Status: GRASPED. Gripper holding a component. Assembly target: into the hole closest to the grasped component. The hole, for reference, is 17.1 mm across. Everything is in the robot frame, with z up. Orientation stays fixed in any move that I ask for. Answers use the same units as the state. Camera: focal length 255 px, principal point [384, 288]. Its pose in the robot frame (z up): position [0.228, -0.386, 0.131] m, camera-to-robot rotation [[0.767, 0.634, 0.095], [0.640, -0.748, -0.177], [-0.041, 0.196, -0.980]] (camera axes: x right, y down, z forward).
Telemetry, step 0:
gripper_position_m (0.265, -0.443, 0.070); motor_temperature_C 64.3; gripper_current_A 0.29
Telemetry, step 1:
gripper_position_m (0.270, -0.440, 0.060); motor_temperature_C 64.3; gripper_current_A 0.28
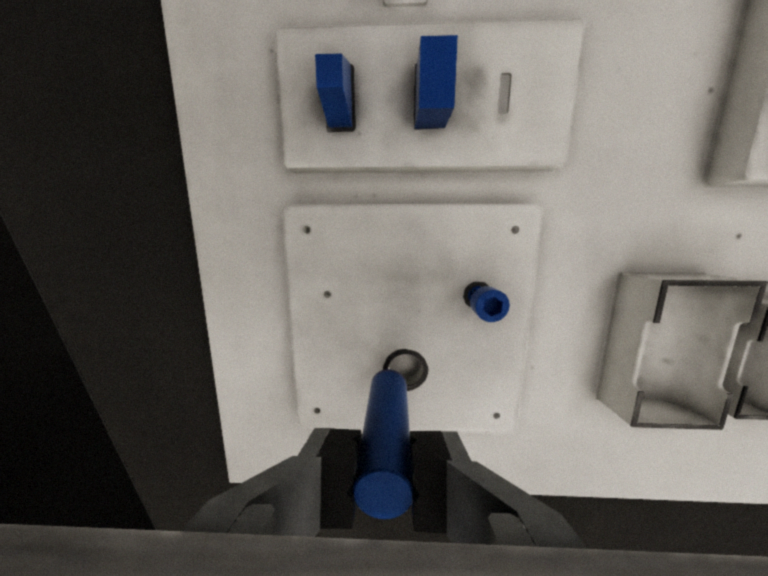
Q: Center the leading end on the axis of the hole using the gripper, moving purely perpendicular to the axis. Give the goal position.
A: (0.275, -0.433, 0.060)
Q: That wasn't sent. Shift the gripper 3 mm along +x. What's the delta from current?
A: (0.003, 0.000, 0.000)
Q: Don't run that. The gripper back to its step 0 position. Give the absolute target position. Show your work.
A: Now at (0.270, -0.440, 0.060)
Move by (-0.005, -0.003, 0.010)
x: 0.270 - 0.005 = 0.265
y: -0.440 - 0.003 = -0.443
z: 0.060 + 0.010 = 0.070
=> (0.265, -0.443, 0.070)
